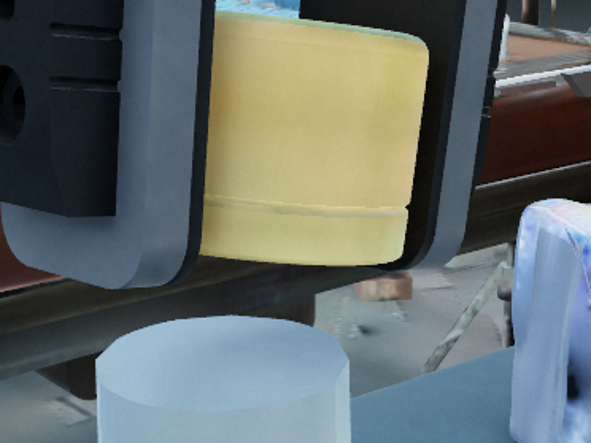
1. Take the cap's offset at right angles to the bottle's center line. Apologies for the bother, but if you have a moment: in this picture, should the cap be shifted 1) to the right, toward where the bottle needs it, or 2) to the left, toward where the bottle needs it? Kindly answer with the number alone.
2
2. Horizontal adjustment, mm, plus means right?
-3.1 mm
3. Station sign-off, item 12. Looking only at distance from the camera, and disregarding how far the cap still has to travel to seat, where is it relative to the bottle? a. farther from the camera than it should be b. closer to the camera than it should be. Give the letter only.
a
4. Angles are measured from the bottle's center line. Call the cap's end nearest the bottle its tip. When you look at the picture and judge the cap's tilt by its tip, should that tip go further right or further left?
The tip should go further right.
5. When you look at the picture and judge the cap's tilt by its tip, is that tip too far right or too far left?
The tip is too far left.
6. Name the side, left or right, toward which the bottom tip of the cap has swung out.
left
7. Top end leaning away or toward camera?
away
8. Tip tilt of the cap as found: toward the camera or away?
As found, the tip is tilted 10° toward the camera.
